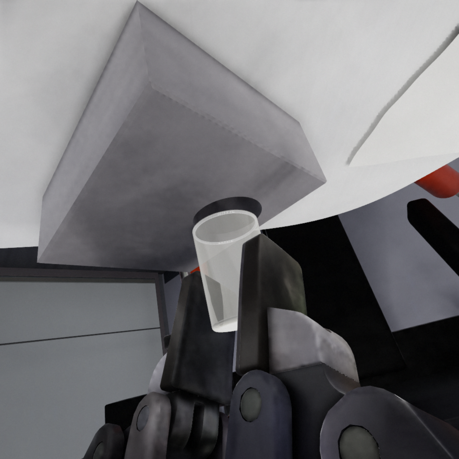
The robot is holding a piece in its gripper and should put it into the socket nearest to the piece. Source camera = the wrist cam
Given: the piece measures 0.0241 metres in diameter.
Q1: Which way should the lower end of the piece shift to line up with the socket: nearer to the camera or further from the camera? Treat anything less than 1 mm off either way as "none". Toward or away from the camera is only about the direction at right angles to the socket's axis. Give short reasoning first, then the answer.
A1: Leading end at [225, 227], socket at [227, 217]
Gap along the axis ≈ 2.1 mm
Pushed straight in, it lands at [224, 222]
Its miss has a component of 4.4 px further from the camera
Scale that way ≈ 1.3 px/mm
Offset = 4.4 / 1.3 = 3.4 mm
Final answer: Nearer

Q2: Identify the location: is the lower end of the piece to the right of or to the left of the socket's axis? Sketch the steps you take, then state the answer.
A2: Leading end at [225, 227], socket at [227, 217]
Gap along the axis ≈ 2.1 mm
Pushed straight in, it lands at [224, 222]
Its miss has a component of 5.0 px to the left
Scale that way ≈ 2.76 px/mm
Offset = 5.0 / 2.76 = 1.8 mm
Final answer: Left

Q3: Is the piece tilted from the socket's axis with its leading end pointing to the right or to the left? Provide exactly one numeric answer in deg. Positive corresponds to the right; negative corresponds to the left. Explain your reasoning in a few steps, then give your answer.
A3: Leading end at [225, 227]
20 mm back along its center line: [237, 279]
If it were straight, that would be at [238, 279]
The difference has a component of 0.9 px to the left
At about 3.01 px/mm, that's 0.9 / 3.01 = 0.3 mm
Its back end leans asin(0.3 / 20) = 1° that way, so its leading end points to the right
Final answer: +1

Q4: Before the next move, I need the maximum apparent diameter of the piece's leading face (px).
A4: 66 px

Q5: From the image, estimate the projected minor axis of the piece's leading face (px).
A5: 30 px

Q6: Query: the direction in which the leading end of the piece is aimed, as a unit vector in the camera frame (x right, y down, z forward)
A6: [-0.21, -0.87, 0.45]

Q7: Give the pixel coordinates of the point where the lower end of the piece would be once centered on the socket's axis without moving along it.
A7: [229, 222]
